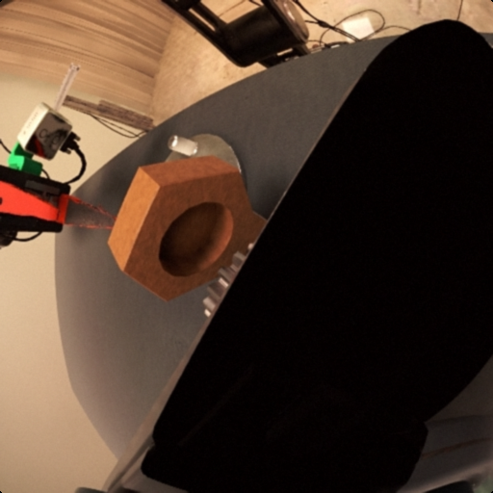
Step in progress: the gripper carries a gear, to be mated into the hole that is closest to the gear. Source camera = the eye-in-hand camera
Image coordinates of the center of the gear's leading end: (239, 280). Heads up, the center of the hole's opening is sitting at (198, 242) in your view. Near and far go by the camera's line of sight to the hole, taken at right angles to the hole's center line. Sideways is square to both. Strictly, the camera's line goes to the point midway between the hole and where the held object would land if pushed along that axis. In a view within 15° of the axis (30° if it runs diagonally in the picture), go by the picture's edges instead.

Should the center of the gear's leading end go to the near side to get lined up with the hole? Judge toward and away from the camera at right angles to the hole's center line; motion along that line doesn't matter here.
yes
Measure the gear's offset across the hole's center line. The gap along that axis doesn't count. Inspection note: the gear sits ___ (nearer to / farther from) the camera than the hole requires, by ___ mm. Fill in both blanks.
Farther from, 6 mm
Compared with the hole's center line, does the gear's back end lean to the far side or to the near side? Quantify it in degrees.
far side, 2°
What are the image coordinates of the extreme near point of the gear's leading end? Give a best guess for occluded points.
(222, 263)
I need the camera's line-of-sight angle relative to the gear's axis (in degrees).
66°
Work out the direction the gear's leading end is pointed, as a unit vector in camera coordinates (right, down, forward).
[-0.70, -0.54, 0.47]
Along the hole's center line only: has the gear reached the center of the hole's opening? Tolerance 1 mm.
no
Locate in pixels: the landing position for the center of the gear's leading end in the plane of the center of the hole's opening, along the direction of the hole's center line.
(205, 246)
